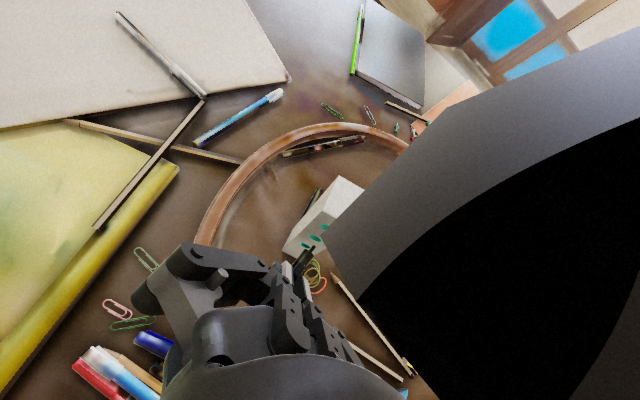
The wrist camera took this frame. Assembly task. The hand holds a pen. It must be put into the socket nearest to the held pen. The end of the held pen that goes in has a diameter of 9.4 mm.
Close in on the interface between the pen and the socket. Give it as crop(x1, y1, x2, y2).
crop(270, 220, 370, 320)
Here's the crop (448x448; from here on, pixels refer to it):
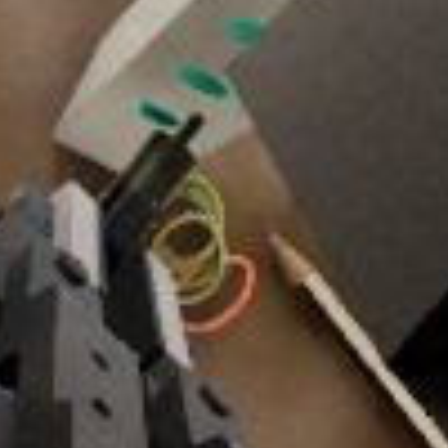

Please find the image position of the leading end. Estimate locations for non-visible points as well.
[201, 114]

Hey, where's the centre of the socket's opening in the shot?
[201, 82]

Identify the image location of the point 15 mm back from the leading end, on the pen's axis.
[148, 182]

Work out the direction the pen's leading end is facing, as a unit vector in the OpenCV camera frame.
[0.59, -0.69, 0.42]

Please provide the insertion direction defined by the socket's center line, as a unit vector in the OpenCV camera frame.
[0.39, -0.80, 0.45]

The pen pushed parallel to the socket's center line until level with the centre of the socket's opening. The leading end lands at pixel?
[214, 85]

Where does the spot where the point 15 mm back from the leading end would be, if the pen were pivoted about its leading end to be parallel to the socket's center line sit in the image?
[165, 193]

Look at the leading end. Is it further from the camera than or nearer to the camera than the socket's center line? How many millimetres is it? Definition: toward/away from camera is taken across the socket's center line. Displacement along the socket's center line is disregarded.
Hard to tell from this view: probably between 10 mm nearer and 1 mm further. A closer look or another angle would help.

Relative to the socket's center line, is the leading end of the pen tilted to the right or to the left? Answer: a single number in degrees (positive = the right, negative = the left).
13

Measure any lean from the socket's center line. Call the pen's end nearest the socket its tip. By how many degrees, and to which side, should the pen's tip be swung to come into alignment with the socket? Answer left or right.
13 degrees, left
